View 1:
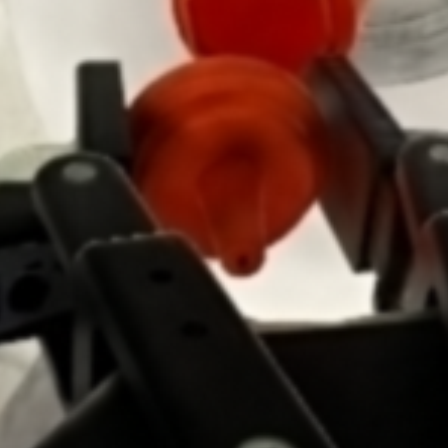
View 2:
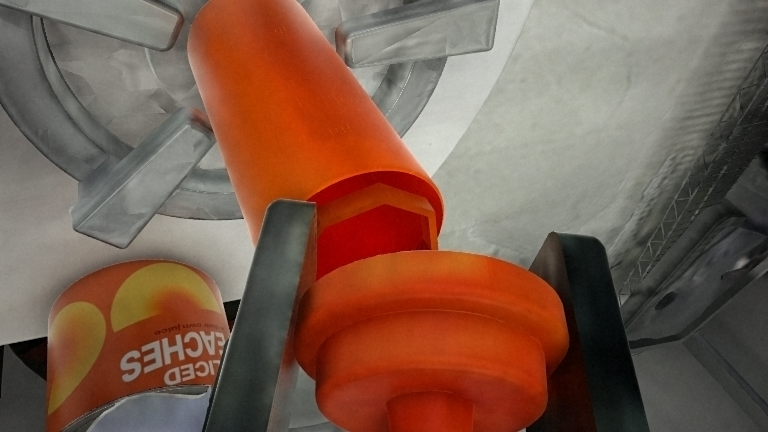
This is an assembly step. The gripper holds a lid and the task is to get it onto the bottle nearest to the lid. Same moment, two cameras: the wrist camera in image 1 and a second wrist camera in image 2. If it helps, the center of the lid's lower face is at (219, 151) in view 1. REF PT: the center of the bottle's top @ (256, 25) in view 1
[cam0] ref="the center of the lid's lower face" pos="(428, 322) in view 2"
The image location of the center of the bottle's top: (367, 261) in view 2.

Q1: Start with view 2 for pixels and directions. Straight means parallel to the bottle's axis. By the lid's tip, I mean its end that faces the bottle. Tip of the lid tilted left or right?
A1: Right
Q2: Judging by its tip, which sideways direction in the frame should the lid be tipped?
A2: Left
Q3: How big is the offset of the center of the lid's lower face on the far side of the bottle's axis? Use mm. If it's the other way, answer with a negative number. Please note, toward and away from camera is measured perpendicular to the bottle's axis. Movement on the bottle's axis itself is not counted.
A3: -11.3
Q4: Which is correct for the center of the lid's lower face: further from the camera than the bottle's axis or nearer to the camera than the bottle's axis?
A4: Nearer
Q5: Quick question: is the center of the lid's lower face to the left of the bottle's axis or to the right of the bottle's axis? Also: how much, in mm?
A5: 3.8 mm right
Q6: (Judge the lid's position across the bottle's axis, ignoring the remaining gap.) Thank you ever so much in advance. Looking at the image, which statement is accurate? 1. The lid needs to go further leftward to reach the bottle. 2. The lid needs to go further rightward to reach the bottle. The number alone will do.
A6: 1
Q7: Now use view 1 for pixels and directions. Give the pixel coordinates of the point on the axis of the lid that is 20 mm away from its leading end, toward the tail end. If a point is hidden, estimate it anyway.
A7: (239, 215)
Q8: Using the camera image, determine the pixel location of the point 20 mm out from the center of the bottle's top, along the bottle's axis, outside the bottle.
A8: (224, 82)
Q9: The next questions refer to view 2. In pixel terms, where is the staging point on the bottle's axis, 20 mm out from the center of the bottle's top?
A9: (414, 354)
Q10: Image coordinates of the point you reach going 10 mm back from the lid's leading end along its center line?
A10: (428, 395)
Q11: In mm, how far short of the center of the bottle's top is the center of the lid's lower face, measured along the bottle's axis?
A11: 22.5 mm
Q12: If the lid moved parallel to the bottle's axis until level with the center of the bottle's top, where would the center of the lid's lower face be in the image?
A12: (367, 213)
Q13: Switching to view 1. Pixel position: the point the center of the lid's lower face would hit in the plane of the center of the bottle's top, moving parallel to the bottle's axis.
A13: (255, 82)
